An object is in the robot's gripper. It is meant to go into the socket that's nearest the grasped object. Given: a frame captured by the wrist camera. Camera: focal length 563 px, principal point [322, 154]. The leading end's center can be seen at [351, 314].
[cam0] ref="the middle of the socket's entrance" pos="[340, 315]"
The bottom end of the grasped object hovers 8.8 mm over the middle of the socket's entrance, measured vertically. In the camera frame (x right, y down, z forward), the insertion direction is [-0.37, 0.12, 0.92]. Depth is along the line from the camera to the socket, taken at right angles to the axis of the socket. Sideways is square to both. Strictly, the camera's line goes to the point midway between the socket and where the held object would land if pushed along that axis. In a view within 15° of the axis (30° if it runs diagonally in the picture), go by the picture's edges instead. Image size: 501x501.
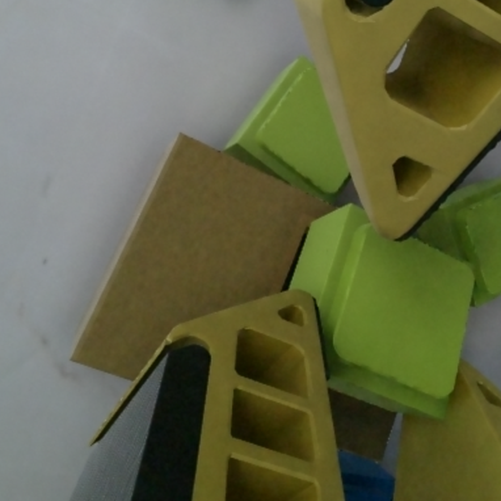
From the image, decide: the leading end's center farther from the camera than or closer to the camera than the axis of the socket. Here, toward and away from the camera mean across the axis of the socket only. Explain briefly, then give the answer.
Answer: Leading end at [351, 314], socket at [340, 315]
Gap along the axis ≈ 8.8 mm
Pushed straight in, it lands at [335, 309]
Its miss has a component of 6.5 px closer to the camera
Scale that way ≈ 3.84 px/mm
Offset = 6.5 / 3.84 = 1.7 mm
Answer: Closer
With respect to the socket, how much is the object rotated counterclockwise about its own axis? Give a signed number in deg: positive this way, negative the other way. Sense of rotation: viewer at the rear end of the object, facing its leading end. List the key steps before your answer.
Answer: Across its leading end, its midline runs from [330, 387] to [369, 249]
Matched to the socket, that would run from [331, 387] to [368, 248]
So it's rolled about 1° clockwise
Answer: -1
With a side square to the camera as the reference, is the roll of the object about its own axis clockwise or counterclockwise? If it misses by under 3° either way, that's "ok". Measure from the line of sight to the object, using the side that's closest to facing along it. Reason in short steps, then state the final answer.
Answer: Across its leading end, its midline runs from [330, 387] to [369, 249]
Square to the camera, that would run from [360, 390] to [342, 243]
So it's rolled about 27° clockwise
Answer: Clockwise
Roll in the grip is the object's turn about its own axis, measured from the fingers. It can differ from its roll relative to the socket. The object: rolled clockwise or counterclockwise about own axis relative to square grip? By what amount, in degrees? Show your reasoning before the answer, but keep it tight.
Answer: Across its leading end, its midline runs from [330, 387] to [369, 249]
Square in the fingers, that would run from [331, 387] to [368, 248]
So it's rolled about 1° clockwise
Answer: 1° clockwise
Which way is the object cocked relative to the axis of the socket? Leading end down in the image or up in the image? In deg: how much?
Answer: 11° down
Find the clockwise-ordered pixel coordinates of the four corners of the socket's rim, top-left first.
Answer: [306, 225], [416, 275], [373, 404], [253, 360]
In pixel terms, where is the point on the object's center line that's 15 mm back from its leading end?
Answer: [385, 310]
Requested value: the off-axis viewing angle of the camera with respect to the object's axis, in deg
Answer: 28
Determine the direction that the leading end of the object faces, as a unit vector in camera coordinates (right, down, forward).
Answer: [-0.42, 0.30, 0.86]
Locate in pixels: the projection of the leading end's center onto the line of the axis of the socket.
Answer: [356, 320]
